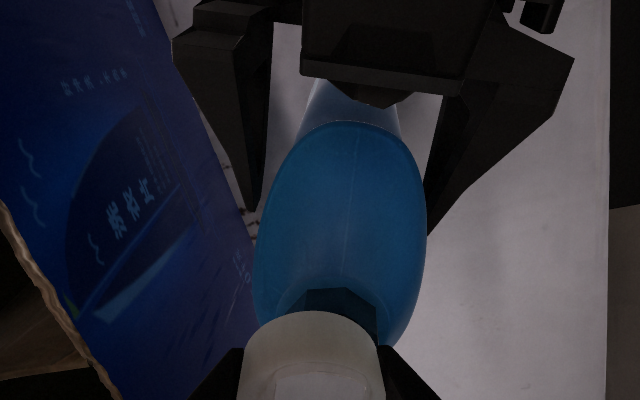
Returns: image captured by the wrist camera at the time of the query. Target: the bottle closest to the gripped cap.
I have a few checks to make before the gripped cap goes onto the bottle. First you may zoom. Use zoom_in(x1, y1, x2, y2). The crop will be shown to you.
zoom_in(180, 140, 440, 400)
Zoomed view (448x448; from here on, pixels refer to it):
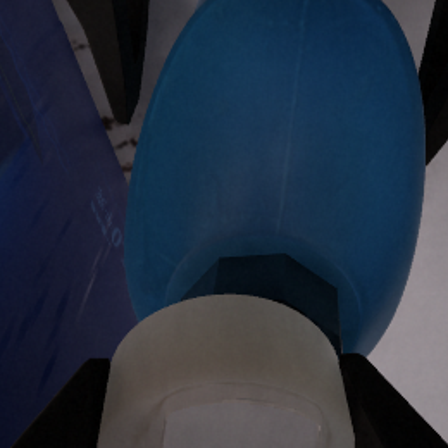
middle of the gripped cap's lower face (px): (224, 384)
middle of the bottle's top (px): (258, 367)
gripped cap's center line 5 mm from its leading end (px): (225, 414)
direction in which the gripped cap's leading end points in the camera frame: [-0.04, -0.45, 0.89]
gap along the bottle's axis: 8 mm
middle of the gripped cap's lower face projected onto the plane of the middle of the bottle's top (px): (229, 340)

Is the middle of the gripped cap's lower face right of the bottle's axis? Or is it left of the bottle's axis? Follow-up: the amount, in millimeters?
left, 5 mm

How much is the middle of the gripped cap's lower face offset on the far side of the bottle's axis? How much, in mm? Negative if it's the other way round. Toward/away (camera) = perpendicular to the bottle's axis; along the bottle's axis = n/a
-5

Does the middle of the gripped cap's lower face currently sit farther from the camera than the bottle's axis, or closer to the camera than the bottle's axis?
closer

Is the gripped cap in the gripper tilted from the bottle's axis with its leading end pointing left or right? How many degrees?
left, 6°

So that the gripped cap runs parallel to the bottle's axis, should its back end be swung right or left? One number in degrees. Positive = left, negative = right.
+6

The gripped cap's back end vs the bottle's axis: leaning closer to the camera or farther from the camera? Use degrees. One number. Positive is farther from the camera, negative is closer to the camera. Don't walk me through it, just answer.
+1
